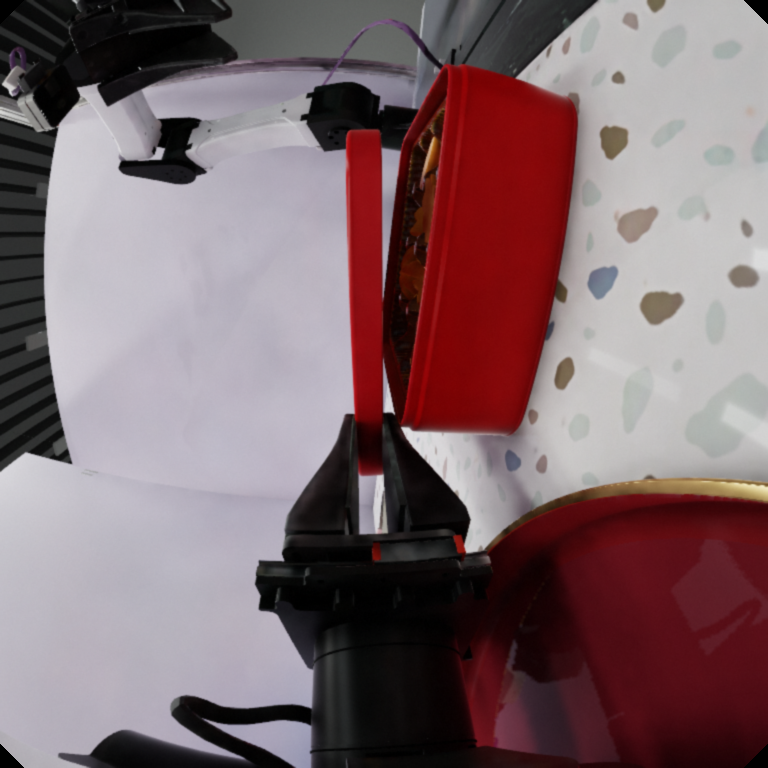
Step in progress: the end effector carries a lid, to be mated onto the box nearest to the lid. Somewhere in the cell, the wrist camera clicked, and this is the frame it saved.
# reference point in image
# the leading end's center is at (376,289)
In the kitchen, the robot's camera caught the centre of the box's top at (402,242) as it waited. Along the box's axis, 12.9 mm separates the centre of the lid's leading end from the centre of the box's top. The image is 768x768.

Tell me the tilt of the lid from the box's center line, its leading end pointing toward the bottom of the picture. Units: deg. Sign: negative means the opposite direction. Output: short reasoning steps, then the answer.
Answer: Leading end at (376,289)
10 mm back along its center line: (361,289)
If it were straight, that would be at (361,287)
The difference has a component of 1.7 px toward the bottom of the picture
At about 1.47 px/mm, that's 1.7 / 1.47 = 1.2 mm
Its tail end leans asin(1.2 / 10) = 7° that way, so its leading end points toward the top of the picture
=> -7
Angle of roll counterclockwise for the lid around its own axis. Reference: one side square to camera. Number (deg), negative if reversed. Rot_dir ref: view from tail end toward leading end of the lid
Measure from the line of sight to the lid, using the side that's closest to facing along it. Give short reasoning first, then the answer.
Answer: Across its leading end, its midline runs from (375,150) to (377,406)
Square to the camera, that would run from (374,158) to (378,420)
So it's rolled about 14° clockwise
=> -14
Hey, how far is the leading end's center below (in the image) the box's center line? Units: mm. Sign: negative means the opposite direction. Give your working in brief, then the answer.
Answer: Leading end at (376,289), box at (402,242)
Gap along the axis ≈ 12.9 mm
Pushed straight on, it lands at (395,291)
Its miss has a component of 48.9 px toward the bottom of the picture
Scale that way ≈ 1.49 px/mm
Offset = 48.9 / 1.49 = 32.8 mm
=> 32.8
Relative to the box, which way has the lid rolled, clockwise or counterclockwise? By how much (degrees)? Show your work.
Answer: Across its leading end, its midline runs from (375,150) to (377,406)
Matched to the box, that would run from (374,152) to (378,412)
So it's rolled about 5° clockwise
=> Clockwise, 5°
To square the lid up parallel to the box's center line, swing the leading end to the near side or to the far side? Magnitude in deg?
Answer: Far side, 1°
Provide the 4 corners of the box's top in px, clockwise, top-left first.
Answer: (452,49), (400,443), (378,337), (401,142)
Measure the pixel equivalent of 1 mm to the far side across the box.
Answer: 0.2
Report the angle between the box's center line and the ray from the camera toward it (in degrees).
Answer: 83°
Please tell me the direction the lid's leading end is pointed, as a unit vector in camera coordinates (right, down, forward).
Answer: [1.00, -0.03, 0.05]
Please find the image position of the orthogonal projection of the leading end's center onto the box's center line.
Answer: (382,240)
